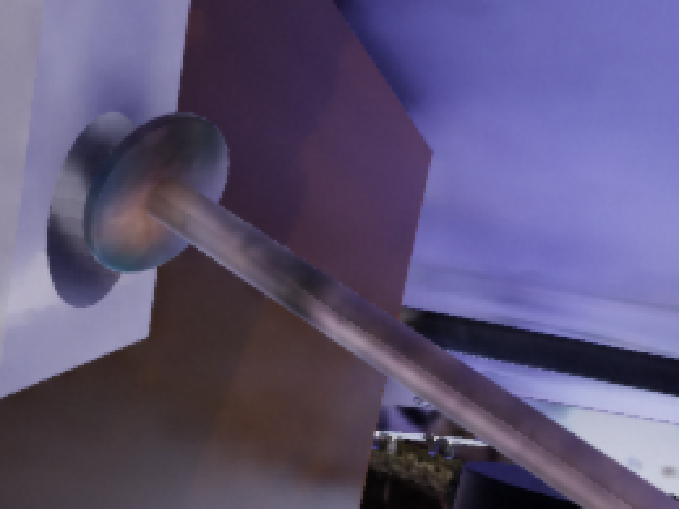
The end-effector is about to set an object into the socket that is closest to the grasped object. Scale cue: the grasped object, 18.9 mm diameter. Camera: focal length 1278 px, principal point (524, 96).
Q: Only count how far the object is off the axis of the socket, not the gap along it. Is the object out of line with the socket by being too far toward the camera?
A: No
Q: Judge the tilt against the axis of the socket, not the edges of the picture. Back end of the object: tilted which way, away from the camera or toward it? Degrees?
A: Toward the camera, 16°
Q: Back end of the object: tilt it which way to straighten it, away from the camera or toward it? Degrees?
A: Away from the camera, 16°
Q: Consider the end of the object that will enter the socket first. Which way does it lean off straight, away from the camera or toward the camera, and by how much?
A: Away from the camera, 16°
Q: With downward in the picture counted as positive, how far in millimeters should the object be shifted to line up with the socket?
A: +3 mm
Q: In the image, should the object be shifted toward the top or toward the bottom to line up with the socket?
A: Toward the bottom
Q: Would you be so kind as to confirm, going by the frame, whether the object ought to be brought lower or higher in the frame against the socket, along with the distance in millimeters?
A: Lower, 3 mm
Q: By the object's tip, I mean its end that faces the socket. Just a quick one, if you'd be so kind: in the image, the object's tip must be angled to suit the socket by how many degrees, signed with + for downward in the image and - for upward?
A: +19°
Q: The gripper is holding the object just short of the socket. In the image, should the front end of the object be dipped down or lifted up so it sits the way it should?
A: down
